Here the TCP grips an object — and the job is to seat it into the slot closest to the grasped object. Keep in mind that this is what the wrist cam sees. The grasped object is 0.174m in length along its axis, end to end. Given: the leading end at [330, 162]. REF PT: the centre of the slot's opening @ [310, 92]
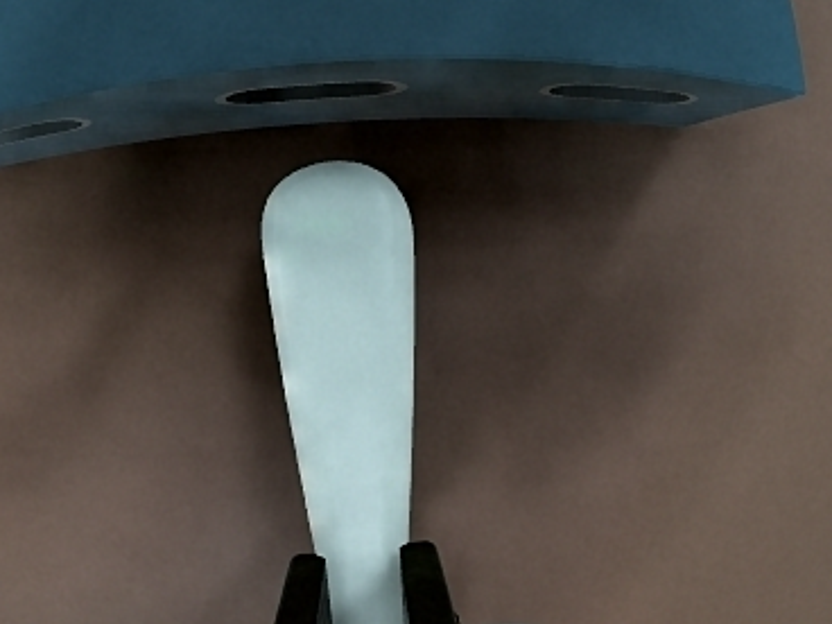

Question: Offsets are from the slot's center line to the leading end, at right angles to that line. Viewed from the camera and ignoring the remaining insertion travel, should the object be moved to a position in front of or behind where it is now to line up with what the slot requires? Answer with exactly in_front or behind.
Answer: in_front
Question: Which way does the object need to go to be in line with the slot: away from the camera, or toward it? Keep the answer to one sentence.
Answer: It needs to go toward the camera.
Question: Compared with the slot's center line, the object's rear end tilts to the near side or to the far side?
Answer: near side
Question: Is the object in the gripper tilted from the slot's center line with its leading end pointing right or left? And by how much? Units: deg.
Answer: 1° left
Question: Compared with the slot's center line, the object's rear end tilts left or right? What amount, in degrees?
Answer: 1° right
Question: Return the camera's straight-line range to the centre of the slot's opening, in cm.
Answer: 8.9 cm
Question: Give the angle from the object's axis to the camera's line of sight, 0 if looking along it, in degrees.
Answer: 72
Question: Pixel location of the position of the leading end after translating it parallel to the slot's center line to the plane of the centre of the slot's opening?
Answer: [327, 104]
